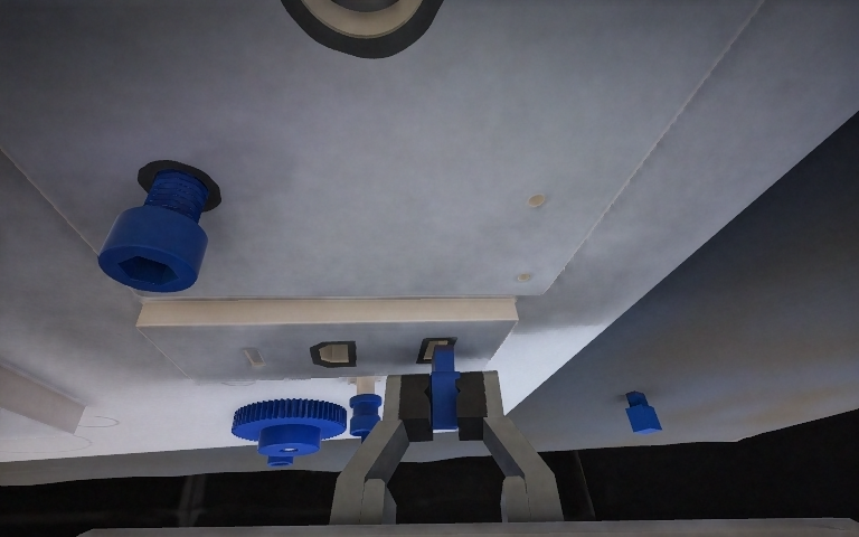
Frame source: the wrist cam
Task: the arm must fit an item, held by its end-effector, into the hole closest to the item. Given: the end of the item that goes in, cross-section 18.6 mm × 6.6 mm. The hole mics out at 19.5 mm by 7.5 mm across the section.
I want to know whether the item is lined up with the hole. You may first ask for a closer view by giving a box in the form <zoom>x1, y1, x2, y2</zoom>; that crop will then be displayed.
<zoom>370, 290, 520, 440</zoom>
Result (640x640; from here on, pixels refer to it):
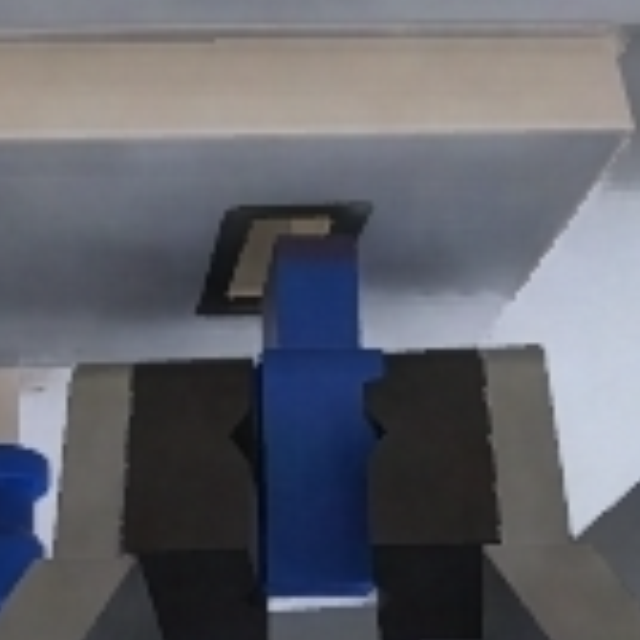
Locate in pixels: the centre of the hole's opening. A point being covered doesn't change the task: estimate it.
[278, 264]
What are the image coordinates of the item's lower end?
[305, 268]
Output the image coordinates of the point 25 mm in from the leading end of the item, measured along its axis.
[316, 578]
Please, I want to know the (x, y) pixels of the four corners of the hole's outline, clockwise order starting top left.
[252, 219], [340, 216], [301, 304], [222, 307]
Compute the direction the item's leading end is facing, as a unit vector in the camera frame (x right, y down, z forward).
[-0.02, -0.87, 0.49]
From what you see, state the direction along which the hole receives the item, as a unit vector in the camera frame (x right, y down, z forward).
[-0.09, -0.82, 0.57]
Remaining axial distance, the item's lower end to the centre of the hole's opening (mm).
1.6 mm
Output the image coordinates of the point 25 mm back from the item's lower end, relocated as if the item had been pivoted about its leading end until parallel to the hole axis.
[341, 571]
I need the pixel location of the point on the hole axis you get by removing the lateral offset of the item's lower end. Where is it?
[280, 280]
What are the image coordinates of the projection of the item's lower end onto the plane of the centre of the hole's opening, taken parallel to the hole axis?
[303, 251]
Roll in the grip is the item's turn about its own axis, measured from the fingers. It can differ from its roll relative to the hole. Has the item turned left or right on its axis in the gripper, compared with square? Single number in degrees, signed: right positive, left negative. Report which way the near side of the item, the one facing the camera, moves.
9
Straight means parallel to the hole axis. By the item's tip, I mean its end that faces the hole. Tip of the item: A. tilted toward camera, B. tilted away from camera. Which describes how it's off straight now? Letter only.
A
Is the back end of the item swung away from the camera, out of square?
Yes
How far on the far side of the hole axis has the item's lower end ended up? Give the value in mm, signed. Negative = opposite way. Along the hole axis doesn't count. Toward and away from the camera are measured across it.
-2.1
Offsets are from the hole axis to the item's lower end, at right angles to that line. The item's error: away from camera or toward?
Toward the camera.
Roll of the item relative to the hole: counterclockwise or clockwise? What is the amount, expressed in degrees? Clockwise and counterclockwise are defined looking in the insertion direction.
Counterclockwise, 5°
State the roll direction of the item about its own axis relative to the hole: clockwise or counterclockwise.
Counterclockwise
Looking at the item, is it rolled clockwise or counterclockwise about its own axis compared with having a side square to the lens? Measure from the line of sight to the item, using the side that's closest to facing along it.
Clockwise
